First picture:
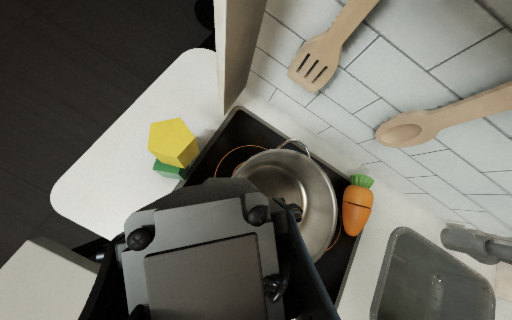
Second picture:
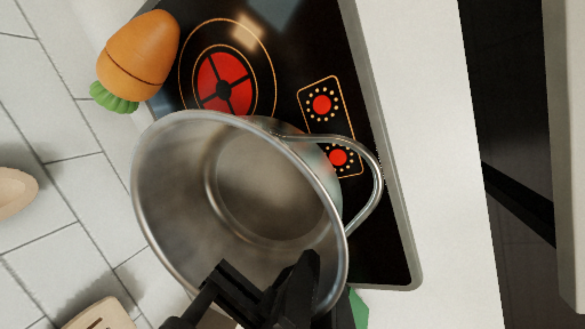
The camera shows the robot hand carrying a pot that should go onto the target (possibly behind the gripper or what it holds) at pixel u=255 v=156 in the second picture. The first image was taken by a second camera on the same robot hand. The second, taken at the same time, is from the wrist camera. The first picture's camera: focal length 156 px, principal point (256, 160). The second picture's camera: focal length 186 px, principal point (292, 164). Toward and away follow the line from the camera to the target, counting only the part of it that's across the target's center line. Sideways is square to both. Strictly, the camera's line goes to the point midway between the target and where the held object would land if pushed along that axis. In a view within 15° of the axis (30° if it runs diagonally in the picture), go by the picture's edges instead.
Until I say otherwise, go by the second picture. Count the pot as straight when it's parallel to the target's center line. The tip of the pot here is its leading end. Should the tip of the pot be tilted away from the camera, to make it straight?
No
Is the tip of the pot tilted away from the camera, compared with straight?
Yes
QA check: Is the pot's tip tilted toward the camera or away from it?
The tip is tilted 2° away from the camera.
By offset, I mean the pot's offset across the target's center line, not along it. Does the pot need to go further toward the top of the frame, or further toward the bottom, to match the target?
Further toward the top
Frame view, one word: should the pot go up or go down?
up
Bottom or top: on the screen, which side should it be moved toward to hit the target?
top
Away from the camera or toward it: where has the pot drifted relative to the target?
Toward it
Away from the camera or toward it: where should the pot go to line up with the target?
Away from it
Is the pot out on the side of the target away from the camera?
No
